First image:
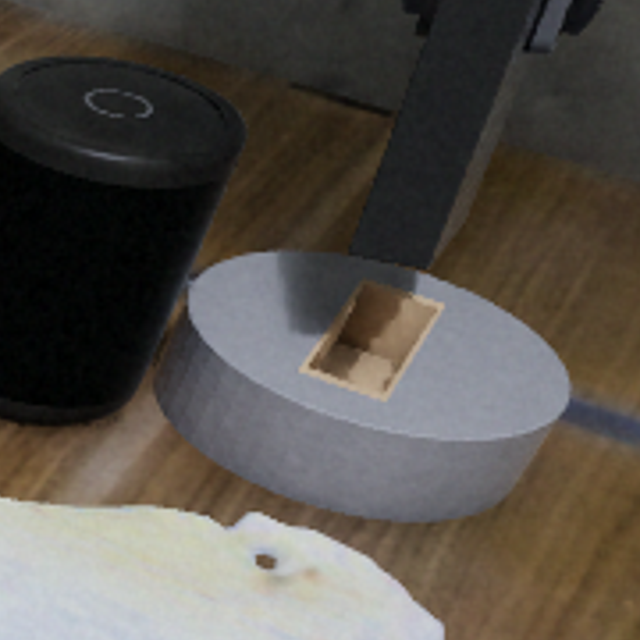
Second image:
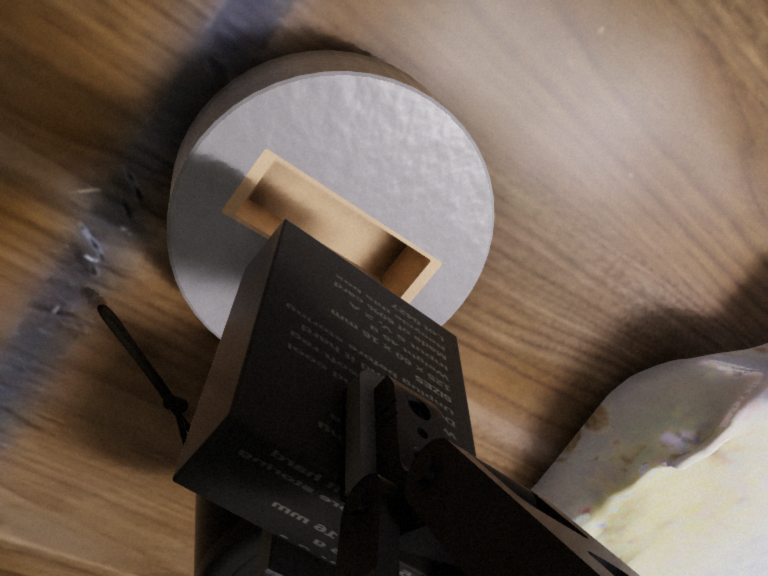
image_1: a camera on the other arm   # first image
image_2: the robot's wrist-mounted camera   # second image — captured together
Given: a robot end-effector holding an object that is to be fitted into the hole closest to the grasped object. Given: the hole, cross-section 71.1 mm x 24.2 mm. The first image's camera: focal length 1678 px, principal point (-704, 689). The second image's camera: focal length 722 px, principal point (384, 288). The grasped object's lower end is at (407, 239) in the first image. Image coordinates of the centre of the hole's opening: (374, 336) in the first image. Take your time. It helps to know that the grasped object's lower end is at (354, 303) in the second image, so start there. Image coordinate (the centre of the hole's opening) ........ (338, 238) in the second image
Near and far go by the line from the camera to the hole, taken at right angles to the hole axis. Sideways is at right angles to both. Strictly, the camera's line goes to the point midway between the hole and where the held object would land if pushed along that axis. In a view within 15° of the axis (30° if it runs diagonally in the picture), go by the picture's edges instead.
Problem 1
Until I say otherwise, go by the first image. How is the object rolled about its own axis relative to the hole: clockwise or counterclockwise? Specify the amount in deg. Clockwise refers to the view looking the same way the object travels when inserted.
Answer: 0°
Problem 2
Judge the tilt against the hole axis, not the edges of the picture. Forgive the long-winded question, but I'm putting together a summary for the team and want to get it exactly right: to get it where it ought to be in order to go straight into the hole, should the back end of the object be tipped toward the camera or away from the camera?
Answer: Toward
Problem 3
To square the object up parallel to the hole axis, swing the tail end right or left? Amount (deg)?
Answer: right, 7°
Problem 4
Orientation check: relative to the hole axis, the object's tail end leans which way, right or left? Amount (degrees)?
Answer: left, 7°
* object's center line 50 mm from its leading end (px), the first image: (468, 79)
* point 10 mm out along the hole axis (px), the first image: (387, 311)
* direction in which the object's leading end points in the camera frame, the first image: [-0.03, 0.85, 0.53]
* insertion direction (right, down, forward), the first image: [-0.02, 0.72, 0.69]
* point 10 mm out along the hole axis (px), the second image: (342, 251)
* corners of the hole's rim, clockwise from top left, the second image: (274, 159), (431, 260), (392, 307), (235, 215)
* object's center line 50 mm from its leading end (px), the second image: (347, 401)
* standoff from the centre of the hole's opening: 36 mm
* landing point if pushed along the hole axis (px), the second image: (337, 253)
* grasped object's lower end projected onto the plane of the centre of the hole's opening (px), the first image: (356, 335)
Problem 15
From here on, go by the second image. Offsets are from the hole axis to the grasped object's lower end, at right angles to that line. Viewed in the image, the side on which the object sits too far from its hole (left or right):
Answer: Left
